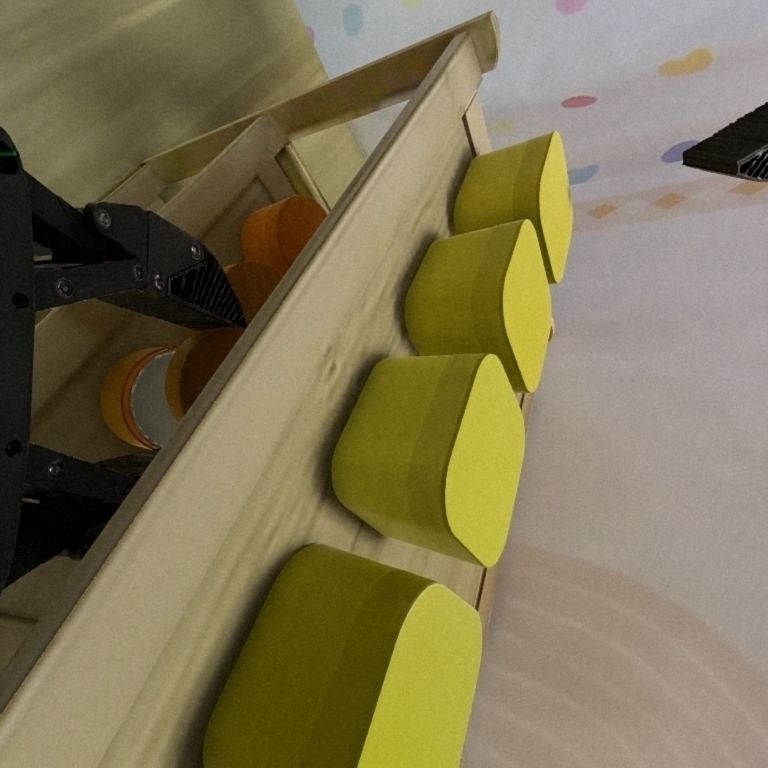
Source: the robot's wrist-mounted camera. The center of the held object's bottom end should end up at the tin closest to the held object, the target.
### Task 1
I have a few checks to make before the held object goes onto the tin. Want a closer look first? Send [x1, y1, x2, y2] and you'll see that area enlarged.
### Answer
[90, 290, 310, 510]
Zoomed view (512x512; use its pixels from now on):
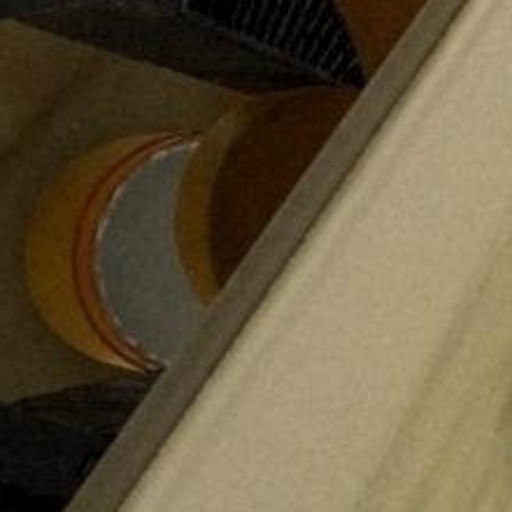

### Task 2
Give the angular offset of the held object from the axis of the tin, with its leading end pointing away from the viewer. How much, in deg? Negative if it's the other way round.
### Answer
0

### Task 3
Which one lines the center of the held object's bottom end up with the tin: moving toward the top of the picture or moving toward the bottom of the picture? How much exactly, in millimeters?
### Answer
7.8 mm down

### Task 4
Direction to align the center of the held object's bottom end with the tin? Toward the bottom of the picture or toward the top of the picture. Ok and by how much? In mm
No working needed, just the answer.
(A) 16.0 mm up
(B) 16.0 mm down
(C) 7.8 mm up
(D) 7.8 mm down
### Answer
D

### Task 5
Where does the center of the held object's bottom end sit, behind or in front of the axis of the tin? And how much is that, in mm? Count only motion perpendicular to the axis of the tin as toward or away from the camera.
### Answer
5.9 mm behind

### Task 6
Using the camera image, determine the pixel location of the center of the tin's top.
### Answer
(228, 256)

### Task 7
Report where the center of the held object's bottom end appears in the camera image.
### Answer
(308, 221)

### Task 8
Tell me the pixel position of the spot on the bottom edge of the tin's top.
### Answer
(218, 380)

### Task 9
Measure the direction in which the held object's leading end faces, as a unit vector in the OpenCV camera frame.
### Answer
[-0.83, 0.00, 0.56]

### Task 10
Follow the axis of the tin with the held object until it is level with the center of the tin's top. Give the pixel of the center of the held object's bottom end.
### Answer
(258, 220)
